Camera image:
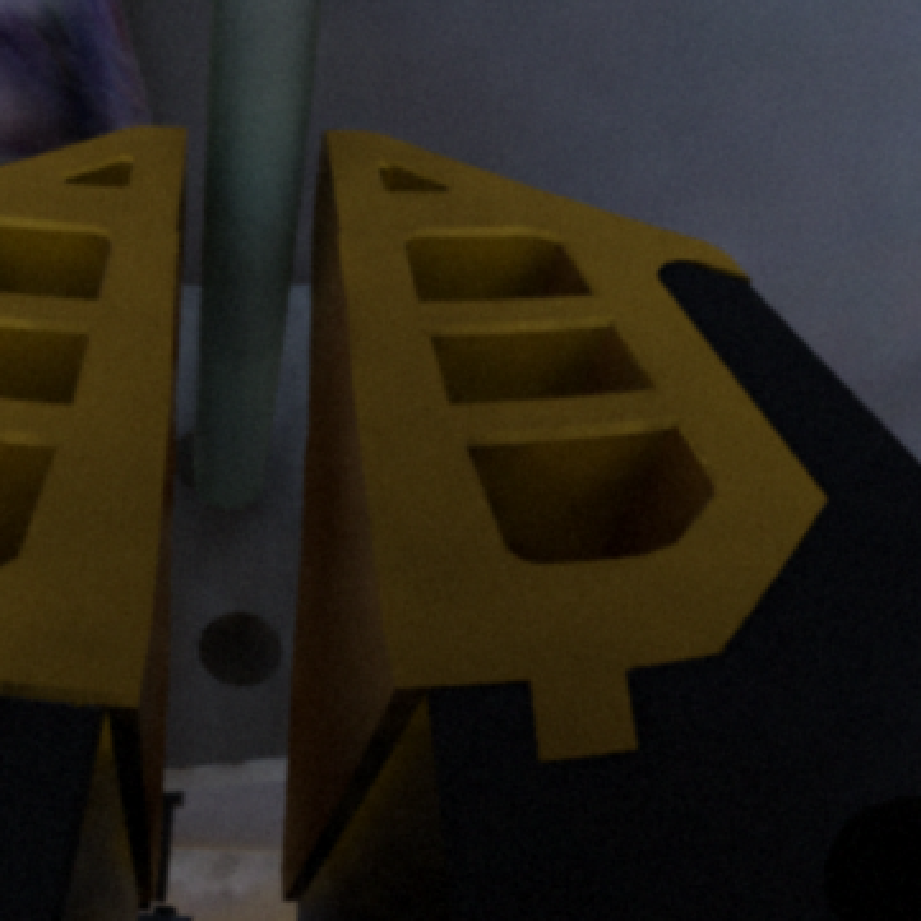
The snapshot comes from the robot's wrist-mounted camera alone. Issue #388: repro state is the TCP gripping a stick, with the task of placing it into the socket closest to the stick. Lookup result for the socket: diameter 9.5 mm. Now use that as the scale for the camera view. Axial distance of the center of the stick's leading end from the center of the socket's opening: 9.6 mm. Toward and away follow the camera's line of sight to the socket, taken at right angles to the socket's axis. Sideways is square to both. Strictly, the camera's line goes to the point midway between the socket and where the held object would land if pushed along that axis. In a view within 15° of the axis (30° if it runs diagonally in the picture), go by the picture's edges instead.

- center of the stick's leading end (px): [229, 478]
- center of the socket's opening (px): [210, 461]
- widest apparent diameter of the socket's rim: 78 px
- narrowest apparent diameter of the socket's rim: 66 px
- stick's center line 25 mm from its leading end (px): [239, 363]
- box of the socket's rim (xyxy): [171, 427, 248, 495]
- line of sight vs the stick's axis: 28°
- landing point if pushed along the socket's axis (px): [208, 504]

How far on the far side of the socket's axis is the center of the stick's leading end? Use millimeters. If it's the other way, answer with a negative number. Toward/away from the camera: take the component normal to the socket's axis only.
-5

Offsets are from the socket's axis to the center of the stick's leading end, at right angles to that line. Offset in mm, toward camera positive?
5 mm

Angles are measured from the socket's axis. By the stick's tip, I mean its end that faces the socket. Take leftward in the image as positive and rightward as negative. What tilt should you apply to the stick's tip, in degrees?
14°
